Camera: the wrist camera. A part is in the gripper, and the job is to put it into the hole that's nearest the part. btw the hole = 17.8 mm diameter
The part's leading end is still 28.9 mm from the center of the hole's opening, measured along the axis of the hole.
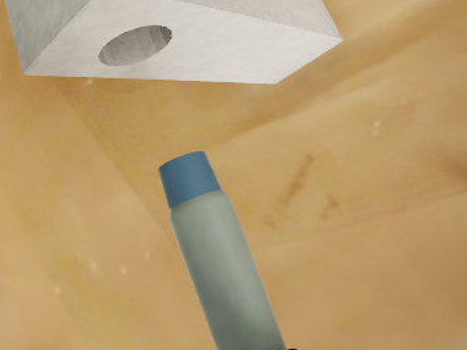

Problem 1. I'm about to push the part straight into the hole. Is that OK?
Yes. It's lined up and straight, so push it straight in.
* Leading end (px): [181, 161]
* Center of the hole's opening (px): [135, 46]
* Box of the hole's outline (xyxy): [98, 24, 171, 66]
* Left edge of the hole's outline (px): [99, 60]
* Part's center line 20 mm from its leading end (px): [214, 250]
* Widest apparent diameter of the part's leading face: 51 px
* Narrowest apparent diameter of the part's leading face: 11 px
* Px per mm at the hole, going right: 4.3
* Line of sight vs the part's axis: 77°
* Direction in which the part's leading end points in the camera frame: [-0.32, -0.88, 0.36]
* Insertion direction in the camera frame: [-0.32, -0.89, 0.33]
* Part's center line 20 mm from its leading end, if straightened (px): [214, 250]
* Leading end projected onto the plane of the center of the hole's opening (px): [137, 45]
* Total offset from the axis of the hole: 0.6 mm
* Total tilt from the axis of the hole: 2°
